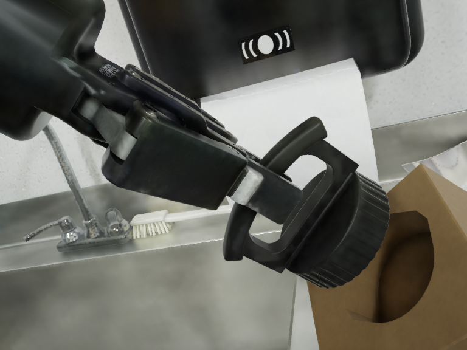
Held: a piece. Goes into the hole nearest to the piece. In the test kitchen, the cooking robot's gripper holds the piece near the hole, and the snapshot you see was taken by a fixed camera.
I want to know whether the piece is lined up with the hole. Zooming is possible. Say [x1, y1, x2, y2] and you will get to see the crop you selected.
[217, 100, 467, 350]
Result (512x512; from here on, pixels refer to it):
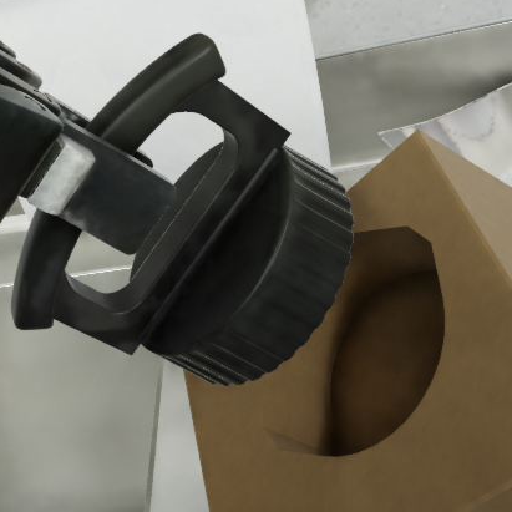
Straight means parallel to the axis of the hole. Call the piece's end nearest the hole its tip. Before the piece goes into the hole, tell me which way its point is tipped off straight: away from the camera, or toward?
Toward
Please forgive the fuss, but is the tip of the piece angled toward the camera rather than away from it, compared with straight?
Yes
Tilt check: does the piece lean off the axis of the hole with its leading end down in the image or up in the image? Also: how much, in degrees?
down, 3°
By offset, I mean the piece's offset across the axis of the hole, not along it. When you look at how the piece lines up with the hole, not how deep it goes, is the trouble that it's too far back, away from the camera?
No
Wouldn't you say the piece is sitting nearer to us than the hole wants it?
Yes
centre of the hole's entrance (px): [342, 339]
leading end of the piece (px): [259, 271]
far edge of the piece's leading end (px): [202, 245]
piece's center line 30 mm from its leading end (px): [177, 224]
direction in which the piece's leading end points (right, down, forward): [0.83, 0.47, 0.30]
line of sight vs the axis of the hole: 47°
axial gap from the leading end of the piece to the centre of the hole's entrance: 43 mm
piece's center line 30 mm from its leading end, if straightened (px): [177, 230]
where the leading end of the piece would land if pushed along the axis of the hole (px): [366, 323]
